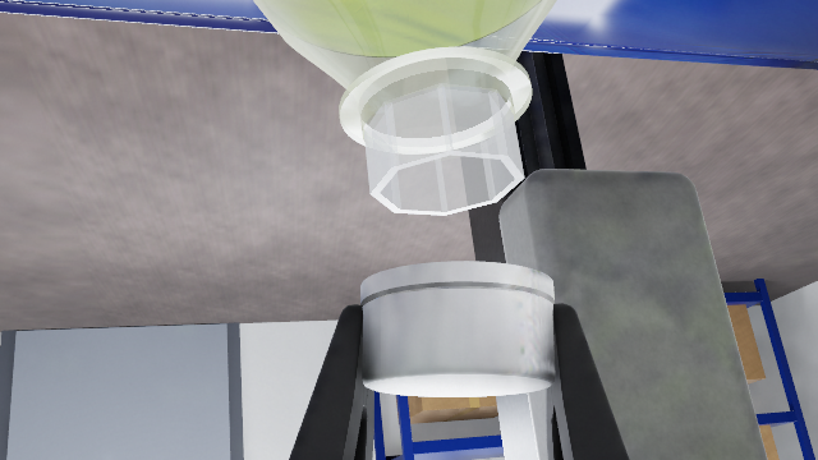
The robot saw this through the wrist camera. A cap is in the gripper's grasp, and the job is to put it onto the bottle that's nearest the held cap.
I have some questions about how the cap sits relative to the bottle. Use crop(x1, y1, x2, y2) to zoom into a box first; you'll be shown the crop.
crop(270, 90, 630, 450)
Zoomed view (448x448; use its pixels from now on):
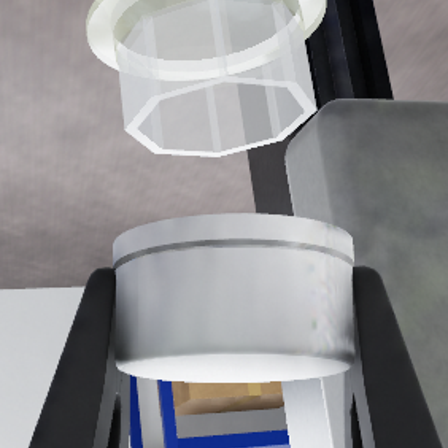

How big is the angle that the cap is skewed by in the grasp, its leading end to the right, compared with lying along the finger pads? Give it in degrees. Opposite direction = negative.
-1

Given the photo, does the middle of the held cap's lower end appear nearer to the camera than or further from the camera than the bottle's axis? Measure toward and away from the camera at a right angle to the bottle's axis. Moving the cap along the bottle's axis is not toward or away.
further

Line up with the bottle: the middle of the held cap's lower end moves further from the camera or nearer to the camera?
nearer

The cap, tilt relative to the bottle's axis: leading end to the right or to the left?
right

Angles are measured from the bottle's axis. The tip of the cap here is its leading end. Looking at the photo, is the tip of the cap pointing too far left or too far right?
It's pointing too far right.

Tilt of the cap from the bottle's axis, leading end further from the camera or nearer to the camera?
nearer

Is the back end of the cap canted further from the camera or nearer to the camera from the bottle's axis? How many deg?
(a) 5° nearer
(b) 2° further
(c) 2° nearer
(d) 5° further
b
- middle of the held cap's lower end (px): (232, 246)
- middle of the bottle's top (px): (220, 120)
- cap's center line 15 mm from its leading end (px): (234, 362)
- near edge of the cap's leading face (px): (226, 213)
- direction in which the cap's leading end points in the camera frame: [0.00, -0.95, 0.31]
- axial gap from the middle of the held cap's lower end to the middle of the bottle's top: 14.7 mm
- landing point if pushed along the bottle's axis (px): (218, 143)
